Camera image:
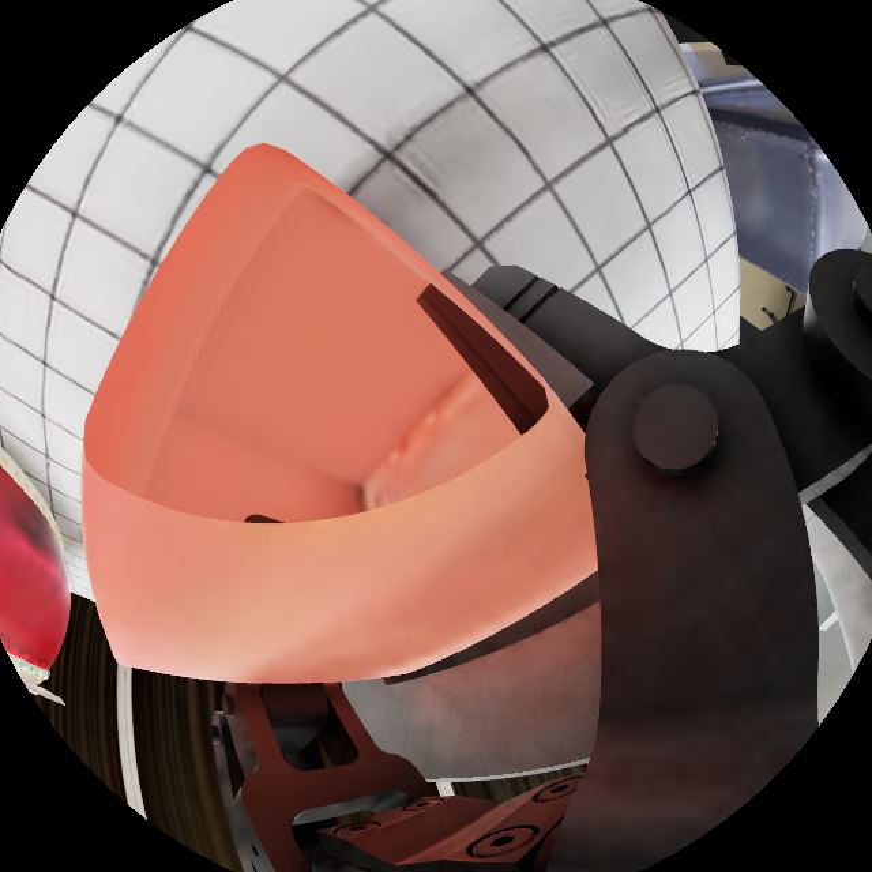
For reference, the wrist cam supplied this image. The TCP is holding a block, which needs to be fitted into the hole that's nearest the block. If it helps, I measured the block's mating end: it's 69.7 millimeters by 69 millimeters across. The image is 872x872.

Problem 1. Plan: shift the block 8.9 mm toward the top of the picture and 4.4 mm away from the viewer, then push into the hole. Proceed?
Not yet. That move goes the wrong way. Turn the block 4° clockwise, as seen from its back end. Shift the block 8.9 mm toward the bottom of the picture and 4.4 mm away from the viewer. Then push it straight in.
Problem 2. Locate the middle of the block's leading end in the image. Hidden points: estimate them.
(457, 503)
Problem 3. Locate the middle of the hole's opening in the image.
(440, 533)
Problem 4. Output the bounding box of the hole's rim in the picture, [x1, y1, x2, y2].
[353, 371, 622, 686]
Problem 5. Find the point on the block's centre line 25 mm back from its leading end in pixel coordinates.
(383, 476)
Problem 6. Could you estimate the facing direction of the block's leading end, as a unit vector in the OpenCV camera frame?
[0.66, 0.37, 0.65]
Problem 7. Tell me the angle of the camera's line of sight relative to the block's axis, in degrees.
41°
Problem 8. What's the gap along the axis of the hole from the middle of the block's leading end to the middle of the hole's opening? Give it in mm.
2.1 mm
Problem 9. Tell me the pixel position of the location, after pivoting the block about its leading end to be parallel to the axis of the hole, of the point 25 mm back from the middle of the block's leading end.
(382, 473)
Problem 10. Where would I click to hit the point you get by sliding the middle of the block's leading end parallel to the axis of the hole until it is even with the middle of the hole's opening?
(462, 505)
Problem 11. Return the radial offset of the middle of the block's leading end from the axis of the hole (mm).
9.9 mm
